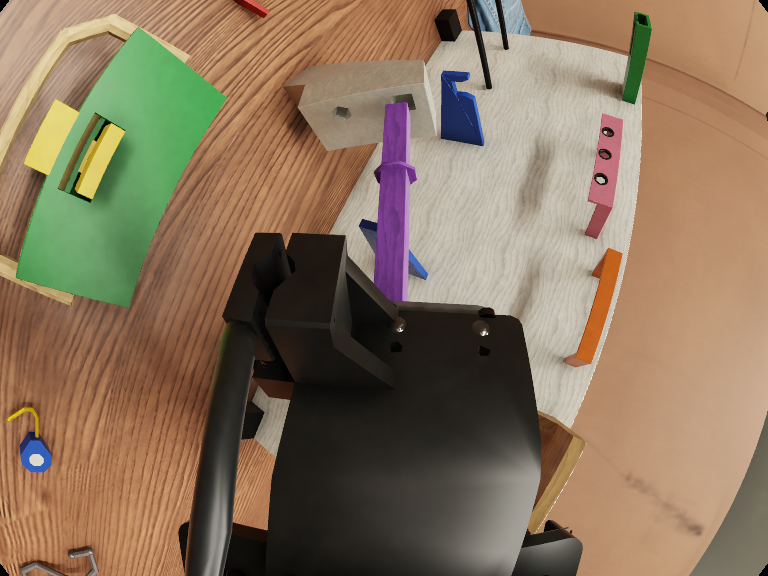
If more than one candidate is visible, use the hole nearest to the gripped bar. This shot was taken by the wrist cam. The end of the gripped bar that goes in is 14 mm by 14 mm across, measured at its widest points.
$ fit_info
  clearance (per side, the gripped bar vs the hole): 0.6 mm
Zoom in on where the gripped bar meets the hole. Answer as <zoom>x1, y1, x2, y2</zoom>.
<zoom>330, 50, 450, 170</zoom>
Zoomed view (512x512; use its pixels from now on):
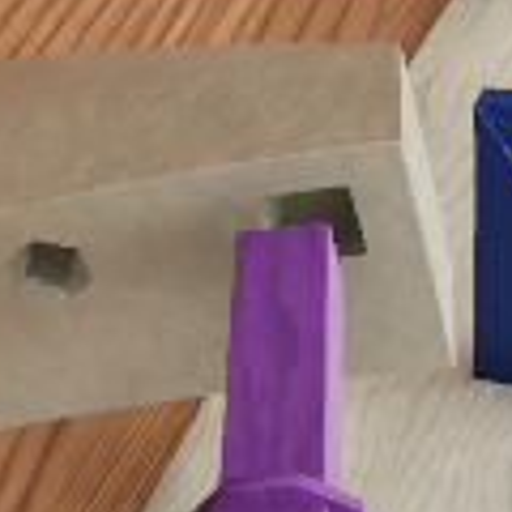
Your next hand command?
Twist the gripped bar 3.1 deg anticlockwise, as seen from its rear end. Shift the gripped bar 2.8 mm to the right. Then guide it straight in.
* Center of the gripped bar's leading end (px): [290, 258]
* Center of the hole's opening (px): [311, 226]
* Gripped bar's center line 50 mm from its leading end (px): [281, 505]
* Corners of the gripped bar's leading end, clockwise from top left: [236, 231], [328, 220], [343, 284], [255, 294]
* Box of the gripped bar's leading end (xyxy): [236, 220, 343, 294]
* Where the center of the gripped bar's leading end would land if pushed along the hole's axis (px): [293, 224]
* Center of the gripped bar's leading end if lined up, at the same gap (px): [309, 260]
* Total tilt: 1.1 deg
